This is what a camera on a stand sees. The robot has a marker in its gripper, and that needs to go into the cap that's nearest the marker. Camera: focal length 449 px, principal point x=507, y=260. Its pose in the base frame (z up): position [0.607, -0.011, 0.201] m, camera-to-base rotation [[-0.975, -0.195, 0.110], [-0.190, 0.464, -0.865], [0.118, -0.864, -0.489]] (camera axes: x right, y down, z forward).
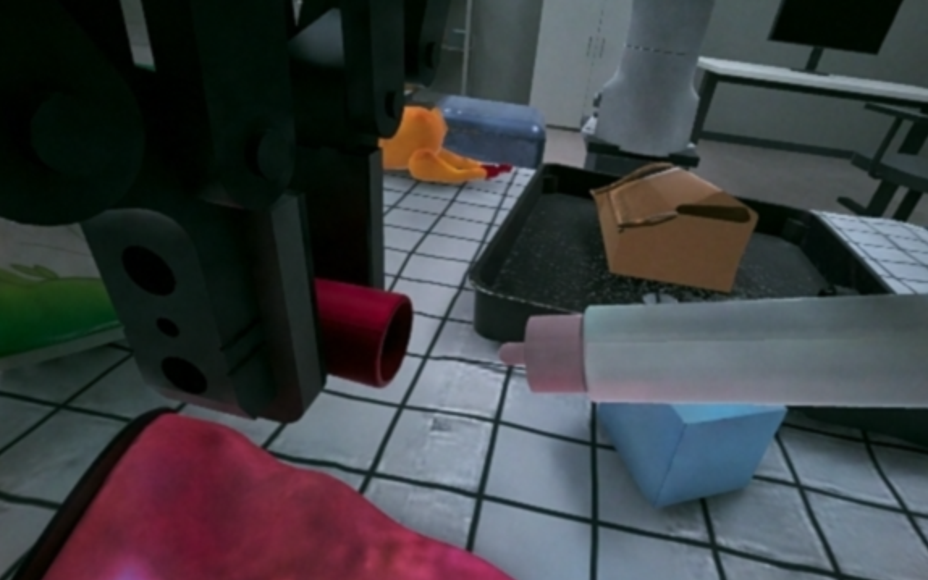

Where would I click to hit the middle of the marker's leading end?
x=498, y=354
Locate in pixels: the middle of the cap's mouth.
x=396, y=341
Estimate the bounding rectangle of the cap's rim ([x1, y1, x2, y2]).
[379, 302, 412, 382]
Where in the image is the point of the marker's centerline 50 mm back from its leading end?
x=837, y=350
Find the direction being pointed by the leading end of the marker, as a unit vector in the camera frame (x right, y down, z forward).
[-0.96, 0.07, 0.27]
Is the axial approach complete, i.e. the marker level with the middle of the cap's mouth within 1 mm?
no
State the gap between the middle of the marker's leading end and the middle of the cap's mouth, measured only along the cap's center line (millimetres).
17.7 mm
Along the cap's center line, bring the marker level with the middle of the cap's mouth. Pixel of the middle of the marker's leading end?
x=400, y=331
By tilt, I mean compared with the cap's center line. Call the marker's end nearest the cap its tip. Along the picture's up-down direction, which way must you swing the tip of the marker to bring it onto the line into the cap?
Upward
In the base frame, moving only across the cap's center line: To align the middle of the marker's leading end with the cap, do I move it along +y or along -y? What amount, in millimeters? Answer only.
+y, 1.5 mm
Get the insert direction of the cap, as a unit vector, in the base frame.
[1.00, 0.00, 0.00]
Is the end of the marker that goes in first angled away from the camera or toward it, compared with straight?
away
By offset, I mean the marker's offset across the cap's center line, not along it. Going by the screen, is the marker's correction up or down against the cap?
The correction is down on the screen.
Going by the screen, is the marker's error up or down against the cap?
The error is up on the screen.
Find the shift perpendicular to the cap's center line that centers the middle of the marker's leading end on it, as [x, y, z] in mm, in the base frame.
[0.0, 1.5, -0.9]
